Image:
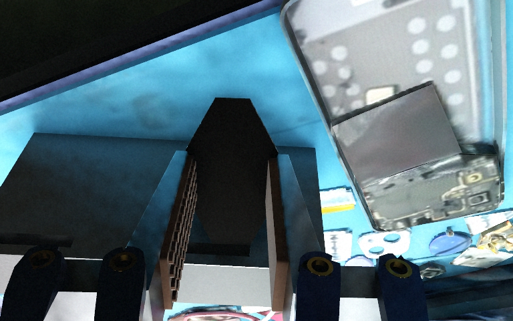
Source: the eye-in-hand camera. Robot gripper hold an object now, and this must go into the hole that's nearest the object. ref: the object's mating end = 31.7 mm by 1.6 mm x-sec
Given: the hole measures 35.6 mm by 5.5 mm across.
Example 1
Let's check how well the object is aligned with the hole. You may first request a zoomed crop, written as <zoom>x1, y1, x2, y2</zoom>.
<zoom>100, 80, 320, 300</zoom>
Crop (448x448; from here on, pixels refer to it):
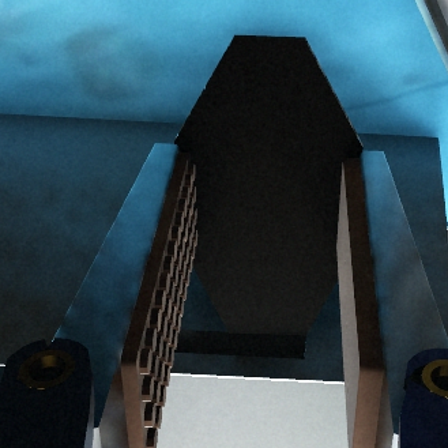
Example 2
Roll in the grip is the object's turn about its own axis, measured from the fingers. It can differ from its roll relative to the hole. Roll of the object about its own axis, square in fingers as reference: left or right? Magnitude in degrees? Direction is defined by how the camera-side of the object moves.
1 deg left
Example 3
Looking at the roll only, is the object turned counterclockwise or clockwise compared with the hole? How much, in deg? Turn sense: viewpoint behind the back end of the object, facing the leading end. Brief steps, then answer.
Across its leading end, its midline runs from (226, 330) to (309, 332)
Matched to the hole, that would run from (226, 329) to (309, 333)
So it's rolled about 1° counterclockwise
=> 1 deg counterclockwise
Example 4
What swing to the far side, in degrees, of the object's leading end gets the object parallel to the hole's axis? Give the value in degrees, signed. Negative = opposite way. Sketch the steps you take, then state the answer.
Leading end at (267, 331)
50 mm back along its center line: (269, 112)
If it were straight, that would be at (266, 168)
The difference has a component of 65.5 px to the far side
At about 4.2 px/mm, that's 65.5 / 4.2 = 15.6 mm
Its back end leans asin(15.6 / 50) = 18° that way, so its leading end points to the near side
=> 18
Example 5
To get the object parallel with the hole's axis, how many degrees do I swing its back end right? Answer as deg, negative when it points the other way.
-2
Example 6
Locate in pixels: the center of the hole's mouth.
(220, 343)
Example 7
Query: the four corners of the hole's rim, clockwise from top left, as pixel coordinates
(138, 327), (305, 335), (304, 359), (133, 350)
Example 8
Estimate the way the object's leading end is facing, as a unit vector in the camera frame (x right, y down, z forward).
[-0.04, 0.88, 0.48]
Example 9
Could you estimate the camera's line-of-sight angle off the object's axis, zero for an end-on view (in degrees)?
49
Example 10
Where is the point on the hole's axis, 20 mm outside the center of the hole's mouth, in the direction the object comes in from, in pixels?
(216, 289)
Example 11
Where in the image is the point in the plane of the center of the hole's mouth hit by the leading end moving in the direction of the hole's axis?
(267, 342)
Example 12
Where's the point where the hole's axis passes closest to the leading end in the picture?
(219, 332)
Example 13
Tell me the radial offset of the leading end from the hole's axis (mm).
9.8
